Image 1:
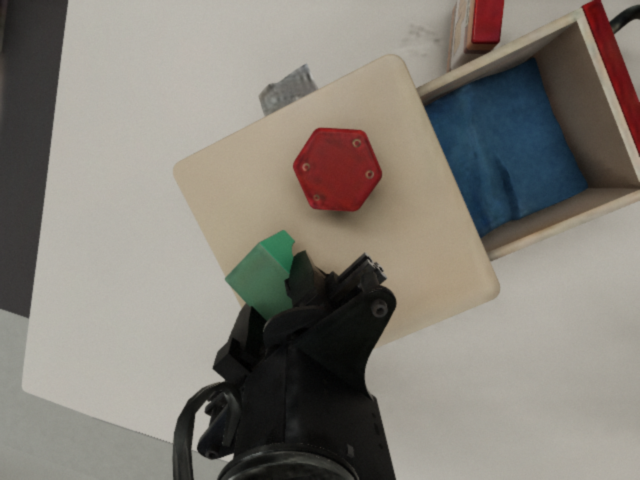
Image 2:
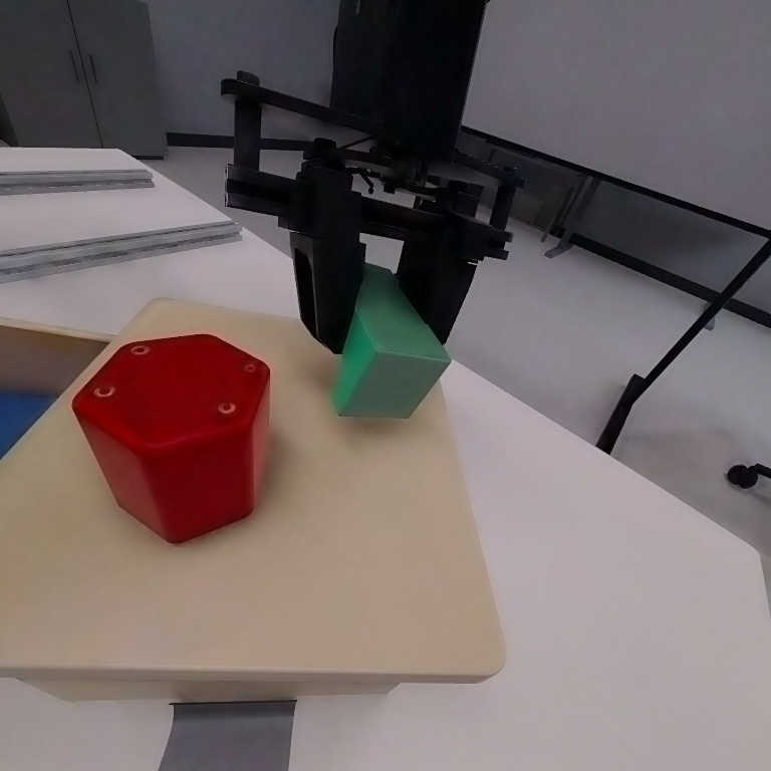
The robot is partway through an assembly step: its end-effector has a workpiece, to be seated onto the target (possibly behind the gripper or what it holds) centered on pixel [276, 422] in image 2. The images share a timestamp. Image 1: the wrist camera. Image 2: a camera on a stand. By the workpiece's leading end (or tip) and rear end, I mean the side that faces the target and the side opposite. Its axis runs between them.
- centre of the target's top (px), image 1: (333, 230)
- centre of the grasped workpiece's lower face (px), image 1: (304, 284)
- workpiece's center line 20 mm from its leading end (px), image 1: (291, 298)
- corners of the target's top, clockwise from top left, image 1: (168, 166), (398, 46), (507, 298), (277, 389)
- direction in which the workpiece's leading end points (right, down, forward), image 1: [0.29, -0.24, 0.93]
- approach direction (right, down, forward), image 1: [0.11, -0.13, 0.99]
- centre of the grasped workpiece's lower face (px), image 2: (351, 362)
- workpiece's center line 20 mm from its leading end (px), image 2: (371, 322)
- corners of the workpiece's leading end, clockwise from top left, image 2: (301, 313), (361, 324), (409, 420), (337, 418)
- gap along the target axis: 0.019 m
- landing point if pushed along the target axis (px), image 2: (344, 397)
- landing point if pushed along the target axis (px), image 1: (309, 276)
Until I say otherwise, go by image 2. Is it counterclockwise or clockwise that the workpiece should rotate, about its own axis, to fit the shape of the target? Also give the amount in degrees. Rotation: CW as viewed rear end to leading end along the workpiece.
19.5° clockwise
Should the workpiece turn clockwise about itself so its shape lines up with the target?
yes
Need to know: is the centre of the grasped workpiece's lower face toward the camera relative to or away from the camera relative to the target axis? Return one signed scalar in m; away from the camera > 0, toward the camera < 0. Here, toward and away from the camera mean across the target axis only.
+0.018
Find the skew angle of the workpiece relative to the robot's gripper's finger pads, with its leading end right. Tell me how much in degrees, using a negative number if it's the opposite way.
-7.1
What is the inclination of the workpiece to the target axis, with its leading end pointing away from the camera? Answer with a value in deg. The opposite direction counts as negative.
-1.4
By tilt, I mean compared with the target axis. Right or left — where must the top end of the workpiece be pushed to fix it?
It must be pushed to the left.
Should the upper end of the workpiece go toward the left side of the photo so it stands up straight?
Yes
